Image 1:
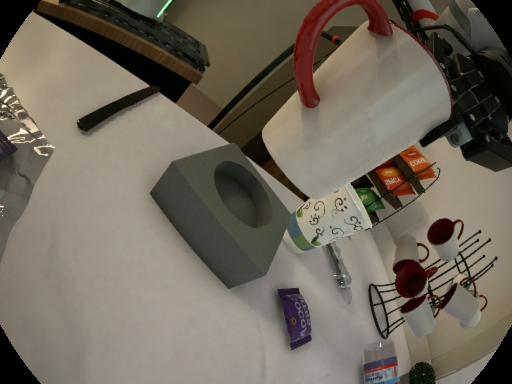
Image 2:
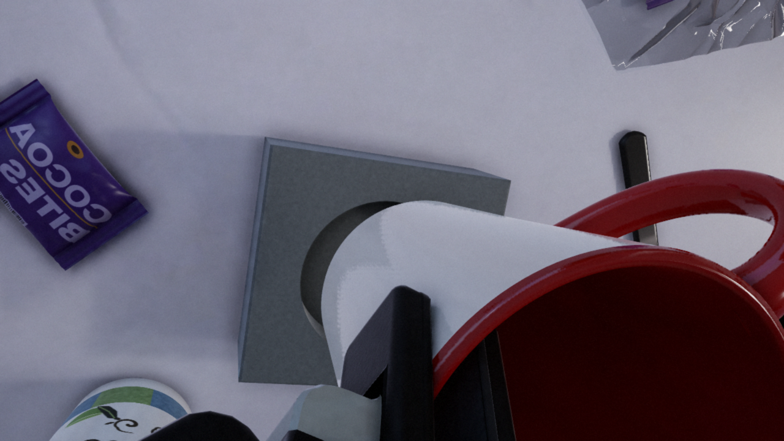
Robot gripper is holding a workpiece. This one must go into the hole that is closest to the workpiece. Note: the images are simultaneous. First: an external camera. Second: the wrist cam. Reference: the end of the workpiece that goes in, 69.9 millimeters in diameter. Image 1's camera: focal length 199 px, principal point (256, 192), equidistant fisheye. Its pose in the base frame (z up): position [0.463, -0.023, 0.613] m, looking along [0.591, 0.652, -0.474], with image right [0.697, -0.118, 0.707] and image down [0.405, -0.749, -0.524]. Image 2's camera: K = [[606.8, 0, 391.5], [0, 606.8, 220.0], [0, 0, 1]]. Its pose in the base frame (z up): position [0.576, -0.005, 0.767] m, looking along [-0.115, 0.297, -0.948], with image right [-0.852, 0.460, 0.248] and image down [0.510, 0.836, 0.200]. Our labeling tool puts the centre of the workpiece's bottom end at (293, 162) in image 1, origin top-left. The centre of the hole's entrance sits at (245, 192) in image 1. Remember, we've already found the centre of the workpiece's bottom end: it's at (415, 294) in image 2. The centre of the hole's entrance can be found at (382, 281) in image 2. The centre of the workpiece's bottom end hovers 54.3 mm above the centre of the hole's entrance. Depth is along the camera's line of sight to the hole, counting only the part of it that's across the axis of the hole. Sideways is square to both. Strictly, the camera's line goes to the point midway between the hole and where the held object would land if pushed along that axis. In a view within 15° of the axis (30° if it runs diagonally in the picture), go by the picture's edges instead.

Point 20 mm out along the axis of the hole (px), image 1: (262, 180)
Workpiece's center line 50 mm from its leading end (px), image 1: (347, 119)
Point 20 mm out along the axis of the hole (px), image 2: (393, 296)
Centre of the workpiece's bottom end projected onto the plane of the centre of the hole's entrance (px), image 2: (379, 254)
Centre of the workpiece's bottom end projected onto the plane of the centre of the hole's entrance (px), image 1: (242, 200)

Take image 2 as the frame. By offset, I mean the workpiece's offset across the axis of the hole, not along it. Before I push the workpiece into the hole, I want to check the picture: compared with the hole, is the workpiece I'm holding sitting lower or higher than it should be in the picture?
higher

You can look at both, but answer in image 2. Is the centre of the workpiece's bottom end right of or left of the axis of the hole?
Left

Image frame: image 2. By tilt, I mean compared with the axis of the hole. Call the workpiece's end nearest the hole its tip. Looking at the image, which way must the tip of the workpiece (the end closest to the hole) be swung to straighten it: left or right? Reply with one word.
right

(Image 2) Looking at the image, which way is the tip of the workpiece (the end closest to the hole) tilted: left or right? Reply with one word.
left

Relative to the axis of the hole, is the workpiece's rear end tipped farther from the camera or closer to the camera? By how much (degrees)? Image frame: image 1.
Closer, 1°
